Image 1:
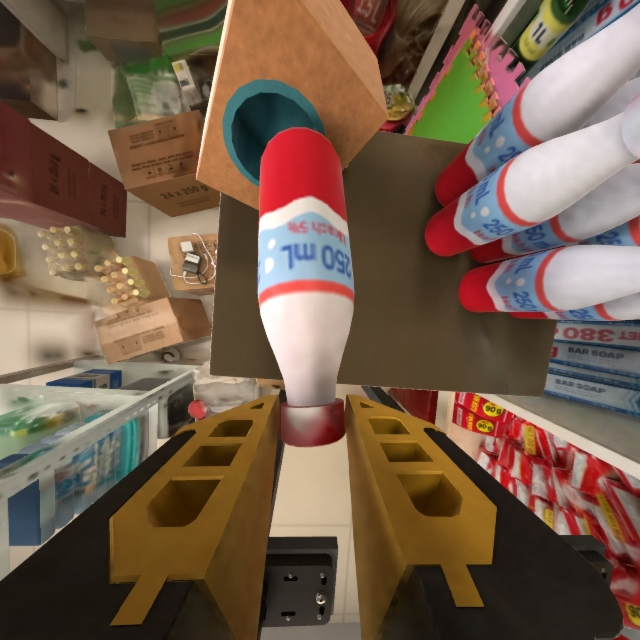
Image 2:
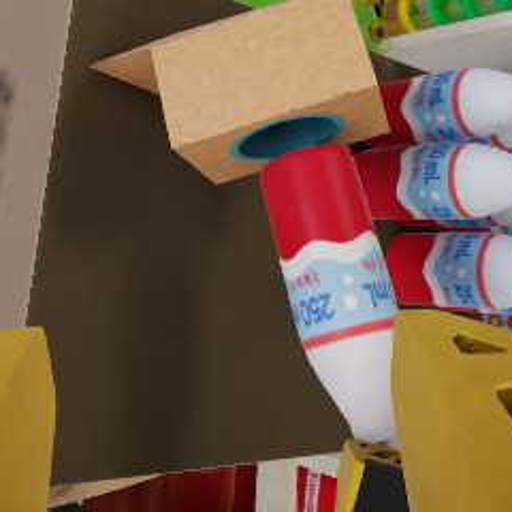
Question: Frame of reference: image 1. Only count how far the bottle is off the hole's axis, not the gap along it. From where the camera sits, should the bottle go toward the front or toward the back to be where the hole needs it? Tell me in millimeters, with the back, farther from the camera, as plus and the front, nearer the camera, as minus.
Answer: -4 mm
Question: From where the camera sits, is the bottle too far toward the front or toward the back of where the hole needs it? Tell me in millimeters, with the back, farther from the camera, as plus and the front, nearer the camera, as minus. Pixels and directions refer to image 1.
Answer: +4 mm
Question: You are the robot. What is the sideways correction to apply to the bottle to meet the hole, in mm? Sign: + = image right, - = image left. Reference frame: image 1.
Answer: -13 mm
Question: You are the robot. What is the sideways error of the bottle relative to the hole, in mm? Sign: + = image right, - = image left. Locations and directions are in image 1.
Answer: +13 mm
